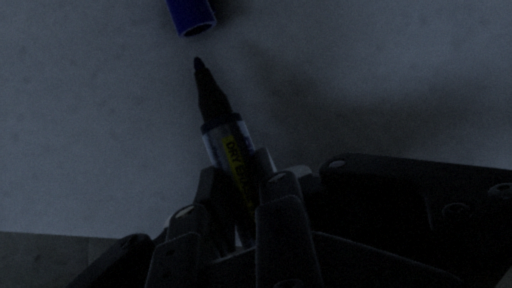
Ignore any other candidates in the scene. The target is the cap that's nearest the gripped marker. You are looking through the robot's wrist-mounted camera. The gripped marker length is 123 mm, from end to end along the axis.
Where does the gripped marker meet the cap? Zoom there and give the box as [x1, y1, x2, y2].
[90, 0, 230, 140]
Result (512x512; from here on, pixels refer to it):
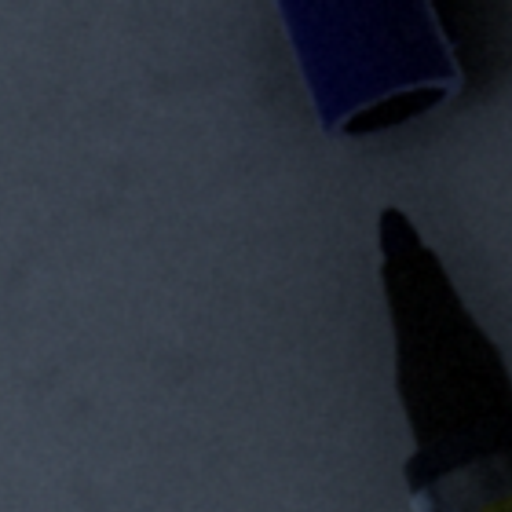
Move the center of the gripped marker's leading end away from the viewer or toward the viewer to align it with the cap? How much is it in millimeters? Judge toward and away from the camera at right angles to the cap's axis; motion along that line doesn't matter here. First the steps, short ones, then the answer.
Leading end at (387, 208), cap at (394, 110)
Gap along the axis ≈ 12.7 mm
Pushed straight in, it lands at (345, 106)
Its miss has a component of 21.0 px toward the viewer
Scale that way ≈ 2.13 px/mm
Offset = 21.0 / 2.13 = 9.9 mm
Final answer: away, 9.9 mm
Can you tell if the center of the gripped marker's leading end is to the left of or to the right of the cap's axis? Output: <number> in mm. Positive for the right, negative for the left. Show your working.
Leading end at (387, 208), cap at (394, 110)
Gap along the axis ≈ 12.7 mm
Pushed straight in, it lands at (345, 106)
Its miss has a component of 43.7 px to the left
Scale that way ≈ 8.34 px/mm
Offset = 43.7 / 8.34 = 5.2 mm
Final answer: -5.2
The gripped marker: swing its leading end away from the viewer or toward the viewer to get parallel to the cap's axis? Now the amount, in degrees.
toward, 13°
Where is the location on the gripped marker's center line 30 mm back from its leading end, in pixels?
(475, 441)
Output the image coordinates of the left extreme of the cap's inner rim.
(342, 130)
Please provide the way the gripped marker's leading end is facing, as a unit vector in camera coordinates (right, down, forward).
[-0.36, -0.92, 0.17]
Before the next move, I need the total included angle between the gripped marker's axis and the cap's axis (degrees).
13°
